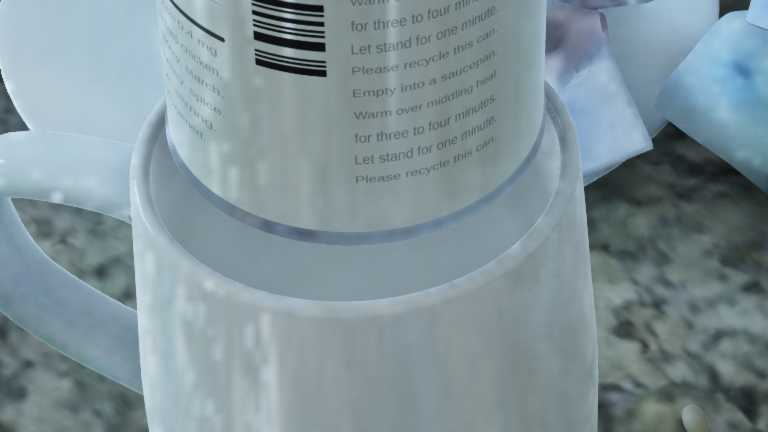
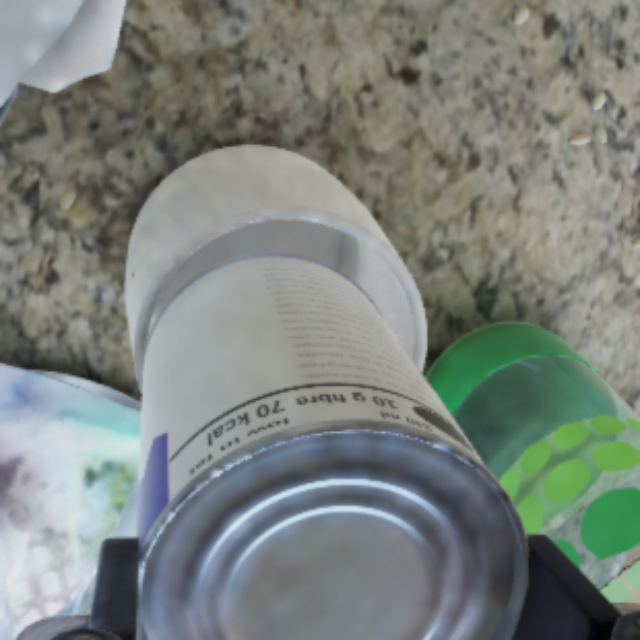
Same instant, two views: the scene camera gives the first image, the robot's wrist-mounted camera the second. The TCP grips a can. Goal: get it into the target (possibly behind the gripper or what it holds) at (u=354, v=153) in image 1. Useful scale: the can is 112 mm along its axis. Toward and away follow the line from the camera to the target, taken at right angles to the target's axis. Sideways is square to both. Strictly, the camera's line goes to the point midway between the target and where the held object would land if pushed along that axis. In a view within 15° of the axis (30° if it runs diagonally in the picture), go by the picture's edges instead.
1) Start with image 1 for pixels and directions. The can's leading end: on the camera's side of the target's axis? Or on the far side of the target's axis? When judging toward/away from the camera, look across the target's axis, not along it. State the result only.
far side
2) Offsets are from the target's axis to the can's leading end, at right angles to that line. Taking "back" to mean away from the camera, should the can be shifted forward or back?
forward
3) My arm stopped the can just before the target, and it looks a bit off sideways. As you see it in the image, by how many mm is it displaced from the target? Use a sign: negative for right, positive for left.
-0.9 mm
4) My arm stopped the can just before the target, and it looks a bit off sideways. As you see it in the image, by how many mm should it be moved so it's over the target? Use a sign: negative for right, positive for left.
+0.9 mm
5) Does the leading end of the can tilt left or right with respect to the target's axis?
left
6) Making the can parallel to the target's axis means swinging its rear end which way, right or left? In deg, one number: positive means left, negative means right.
2
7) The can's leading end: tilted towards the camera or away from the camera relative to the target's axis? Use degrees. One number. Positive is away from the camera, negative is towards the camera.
1
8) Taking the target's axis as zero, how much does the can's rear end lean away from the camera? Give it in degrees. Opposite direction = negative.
-1
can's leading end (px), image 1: [355, 114]
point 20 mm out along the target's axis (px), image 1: [348, 75]
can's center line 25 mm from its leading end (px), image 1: [352, 16]
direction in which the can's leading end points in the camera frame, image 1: [0.02, 0.72, 0.69]
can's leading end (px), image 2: [269, 375]
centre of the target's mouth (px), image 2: [284, 353]
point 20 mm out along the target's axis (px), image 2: [294, 381]
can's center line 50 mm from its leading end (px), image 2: [292, 454]
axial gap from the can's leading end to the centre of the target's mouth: 0.39 cm
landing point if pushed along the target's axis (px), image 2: [267, 370]
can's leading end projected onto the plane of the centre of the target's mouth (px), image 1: [357, 129]
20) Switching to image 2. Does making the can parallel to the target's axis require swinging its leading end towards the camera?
yes
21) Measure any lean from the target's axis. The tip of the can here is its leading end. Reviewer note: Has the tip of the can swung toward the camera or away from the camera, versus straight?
The tip has swung 2° away from the camera.
